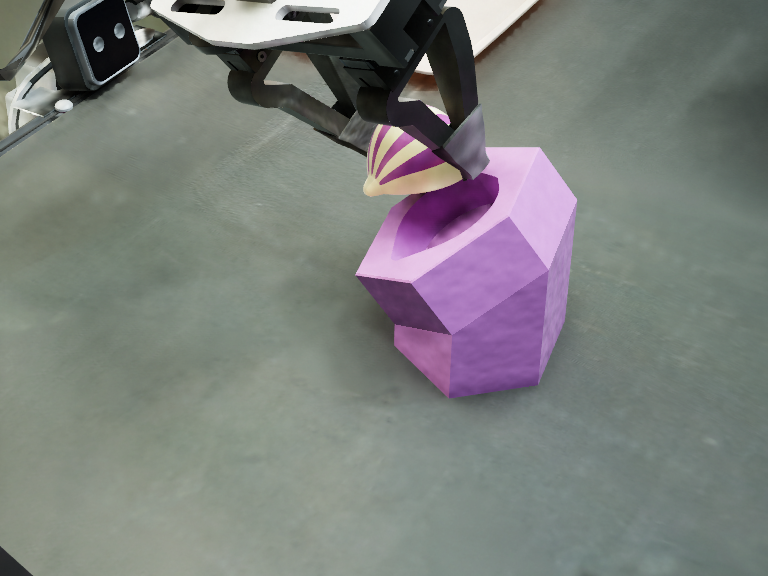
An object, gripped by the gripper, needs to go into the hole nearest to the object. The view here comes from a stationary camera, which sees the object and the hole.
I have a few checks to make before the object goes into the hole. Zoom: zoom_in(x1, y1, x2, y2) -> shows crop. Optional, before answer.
zoom_in(320, 100, 540, 320)
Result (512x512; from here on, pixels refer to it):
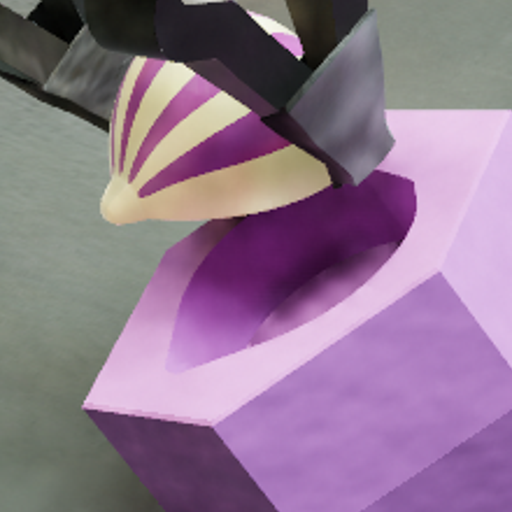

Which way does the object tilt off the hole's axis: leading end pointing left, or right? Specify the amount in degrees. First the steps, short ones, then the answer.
Leading end at (239, 166)
10 mm back along its center line: (225, 119)
If it were straight, that would be at (208, 126)
The difference has a component of 17.5 px right
At about 5.35 px/mm, that's 17.5 / 5.35 = 3.3 mm
Its rear end leans asin(3.3 / 10) = 19° that way, so its leading end points left
Final answer: left, 19°

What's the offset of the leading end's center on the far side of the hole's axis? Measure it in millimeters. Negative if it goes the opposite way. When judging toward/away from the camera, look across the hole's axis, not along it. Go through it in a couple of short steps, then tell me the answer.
Leading end at (239, 166), hole at (292, 258)
Gap along the axis ≈ 9.3 mm
Pushed straight in, it lands at (266, 203)
Its miss has a component of 59.4 px away from the camera
Scale that way ≈ 1.96 px/mm
Offset = 59.4 / 1.96 = 30.3 mm
Final answer: 30.3

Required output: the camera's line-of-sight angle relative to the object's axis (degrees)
68°

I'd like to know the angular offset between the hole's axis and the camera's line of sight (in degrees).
68°

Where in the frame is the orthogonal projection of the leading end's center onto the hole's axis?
(263, 220)

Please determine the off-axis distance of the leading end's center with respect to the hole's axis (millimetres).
30.4 mm
